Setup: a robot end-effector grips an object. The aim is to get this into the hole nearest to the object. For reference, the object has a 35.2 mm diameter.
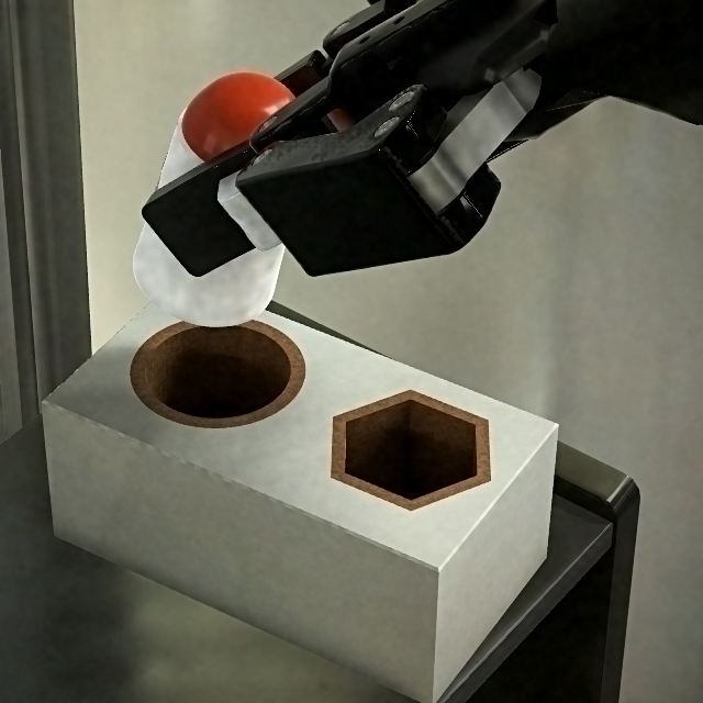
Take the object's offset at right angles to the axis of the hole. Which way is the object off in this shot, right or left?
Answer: It's off to the left.
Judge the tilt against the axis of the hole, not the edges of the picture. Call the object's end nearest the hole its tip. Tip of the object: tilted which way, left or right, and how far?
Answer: 14° to the left
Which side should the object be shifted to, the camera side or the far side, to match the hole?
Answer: The camera side, 4.4 mm.
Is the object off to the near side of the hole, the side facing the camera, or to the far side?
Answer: far
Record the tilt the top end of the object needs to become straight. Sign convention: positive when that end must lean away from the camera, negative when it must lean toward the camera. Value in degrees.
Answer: 6°
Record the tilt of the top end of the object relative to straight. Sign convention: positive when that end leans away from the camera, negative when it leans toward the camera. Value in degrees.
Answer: -6°
